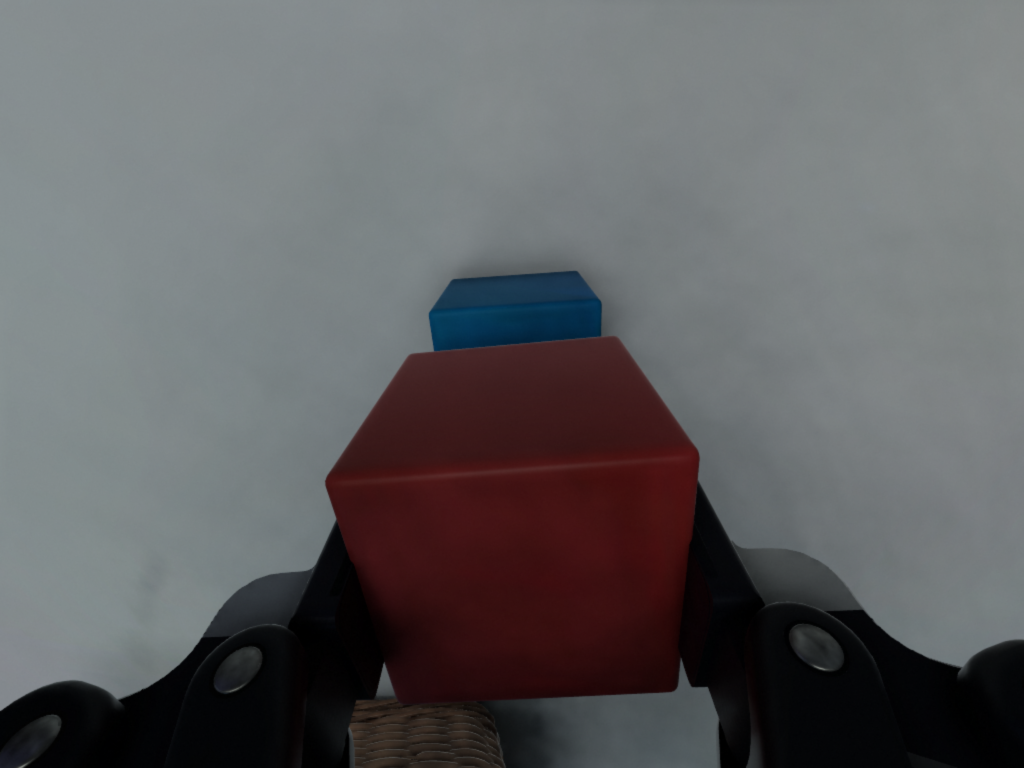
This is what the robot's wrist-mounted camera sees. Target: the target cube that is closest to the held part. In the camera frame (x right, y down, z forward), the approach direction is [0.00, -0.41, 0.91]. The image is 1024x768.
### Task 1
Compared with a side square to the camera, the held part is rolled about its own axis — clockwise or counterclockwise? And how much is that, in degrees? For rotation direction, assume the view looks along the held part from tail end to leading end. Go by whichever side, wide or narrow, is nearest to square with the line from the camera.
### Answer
4° counterclockwise
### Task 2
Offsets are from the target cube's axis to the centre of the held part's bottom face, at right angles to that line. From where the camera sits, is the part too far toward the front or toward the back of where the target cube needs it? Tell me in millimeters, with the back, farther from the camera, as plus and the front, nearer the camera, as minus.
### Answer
+2.3 mm
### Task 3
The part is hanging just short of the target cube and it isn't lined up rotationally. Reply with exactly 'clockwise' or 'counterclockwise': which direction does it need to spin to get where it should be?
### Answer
clockwise
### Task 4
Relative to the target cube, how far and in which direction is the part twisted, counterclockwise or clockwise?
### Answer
It's twisted 2° counterclockwise.
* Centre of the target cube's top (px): [519, 385]
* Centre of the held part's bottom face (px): [521, 434]
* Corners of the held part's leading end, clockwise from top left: [406, 351], [619, 333], [618, 504], [441, 516]
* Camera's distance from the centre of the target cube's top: 13.1 cm
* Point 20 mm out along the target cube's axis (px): [520, 417]
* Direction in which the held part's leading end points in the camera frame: [0.01, -0.41, 0.91]
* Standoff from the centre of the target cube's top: 0.0249 m
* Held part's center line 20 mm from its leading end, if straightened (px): [522, 483]
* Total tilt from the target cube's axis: 1°
